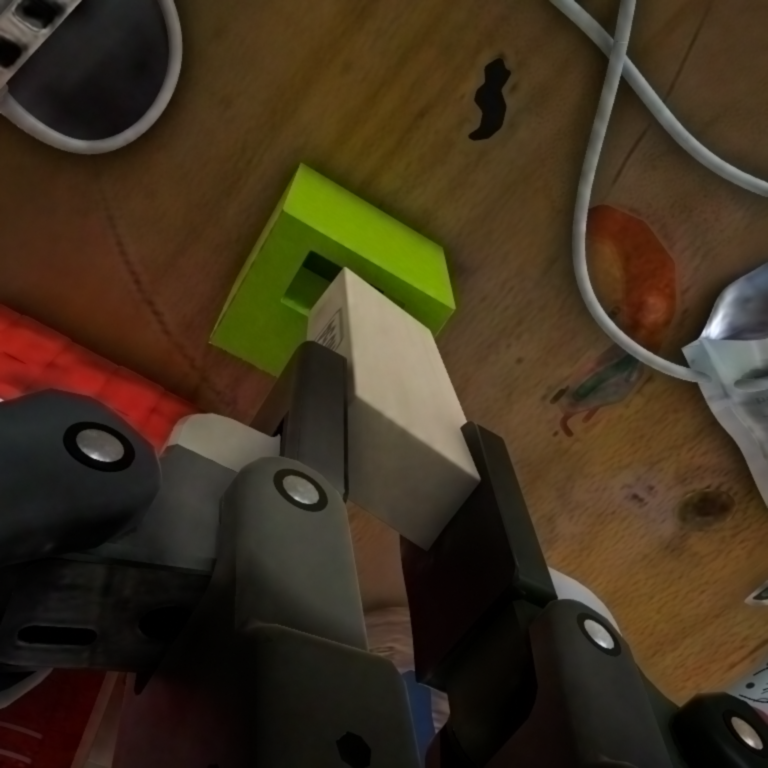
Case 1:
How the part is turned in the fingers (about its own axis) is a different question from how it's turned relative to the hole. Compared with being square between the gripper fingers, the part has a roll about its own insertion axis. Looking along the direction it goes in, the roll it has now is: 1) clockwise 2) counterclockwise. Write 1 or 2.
1
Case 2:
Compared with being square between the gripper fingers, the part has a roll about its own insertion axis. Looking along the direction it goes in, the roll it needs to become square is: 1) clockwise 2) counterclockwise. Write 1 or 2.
2
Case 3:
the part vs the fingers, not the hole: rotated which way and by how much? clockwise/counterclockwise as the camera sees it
clockwise, 7°
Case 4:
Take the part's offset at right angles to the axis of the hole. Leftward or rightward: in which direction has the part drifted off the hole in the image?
Rightward
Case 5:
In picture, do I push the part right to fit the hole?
No
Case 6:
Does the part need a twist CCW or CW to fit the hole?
It needs a 7° twist CCW.
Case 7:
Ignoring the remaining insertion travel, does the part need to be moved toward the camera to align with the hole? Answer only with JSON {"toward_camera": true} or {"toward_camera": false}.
{"toward_camera": false}
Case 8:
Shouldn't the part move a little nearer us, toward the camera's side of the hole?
No
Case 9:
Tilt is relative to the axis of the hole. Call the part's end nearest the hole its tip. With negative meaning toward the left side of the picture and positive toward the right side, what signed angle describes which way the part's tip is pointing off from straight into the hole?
-3°
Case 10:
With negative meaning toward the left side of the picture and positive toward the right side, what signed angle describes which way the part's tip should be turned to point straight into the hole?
+3°
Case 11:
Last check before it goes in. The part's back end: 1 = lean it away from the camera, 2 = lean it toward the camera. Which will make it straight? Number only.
1
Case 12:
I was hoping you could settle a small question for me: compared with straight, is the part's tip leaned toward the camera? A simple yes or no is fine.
No
